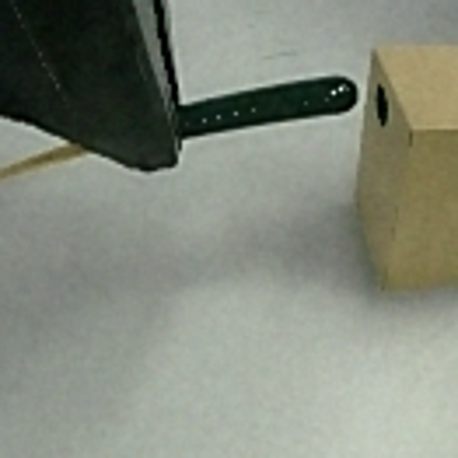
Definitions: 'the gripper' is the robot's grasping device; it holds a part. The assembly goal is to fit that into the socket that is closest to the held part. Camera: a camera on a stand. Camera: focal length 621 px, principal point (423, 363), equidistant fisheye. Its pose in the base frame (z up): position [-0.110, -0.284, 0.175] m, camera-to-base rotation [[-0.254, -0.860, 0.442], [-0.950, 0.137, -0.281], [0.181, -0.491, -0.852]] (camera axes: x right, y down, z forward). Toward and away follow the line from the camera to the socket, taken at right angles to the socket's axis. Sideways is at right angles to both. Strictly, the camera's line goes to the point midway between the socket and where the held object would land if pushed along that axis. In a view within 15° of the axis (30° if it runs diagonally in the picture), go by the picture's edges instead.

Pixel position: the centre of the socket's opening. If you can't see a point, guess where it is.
(381, 105)
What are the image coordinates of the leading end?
(358, 91)
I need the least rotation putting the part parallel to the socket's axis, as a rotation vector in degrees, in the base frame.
[8, 0, 1]
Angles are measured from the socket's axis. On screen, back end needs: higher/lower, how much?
Higher, 6°
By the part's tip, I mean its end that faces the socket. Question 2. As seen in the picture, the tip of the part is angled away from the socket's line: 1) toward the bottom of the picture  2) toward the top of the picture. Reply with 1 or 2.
2
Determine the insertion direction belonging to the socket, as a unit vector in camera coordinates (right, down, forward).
[0.95, -0.14, 0.28]
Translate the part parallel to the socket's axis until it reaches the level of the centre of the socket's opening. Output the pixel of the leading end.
(384, 91)
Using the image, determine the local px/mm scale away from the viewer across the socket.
0.8
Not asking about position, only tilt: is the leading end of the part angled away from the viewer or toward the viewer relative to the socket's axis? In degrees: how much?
6 degrees toward
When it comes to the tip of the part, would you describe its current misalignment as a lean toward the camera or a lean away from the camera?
Toward
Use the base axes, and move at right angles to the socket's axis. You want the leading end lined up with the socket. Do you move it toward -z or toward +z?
-z
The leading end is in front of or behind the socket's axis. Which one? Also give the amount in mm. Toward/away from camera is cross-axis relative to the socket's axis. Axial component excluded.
Unclear from this view: probably between 9 mm in front and 9 mm behind. I'd look again from closer, or from another side.
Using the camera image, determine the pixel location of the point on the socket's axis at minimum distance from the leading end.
(355, 106)
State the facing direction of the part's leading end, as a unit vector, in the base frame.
[-0.02, -0.99, 0.14]
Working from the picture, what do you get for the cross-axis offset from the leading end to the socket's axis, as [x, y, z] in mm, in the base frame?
[0.1, 0.0, -5.8]
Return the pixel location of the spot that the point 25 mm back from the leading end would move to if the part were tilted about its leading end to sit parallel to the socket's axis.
(275, 96)
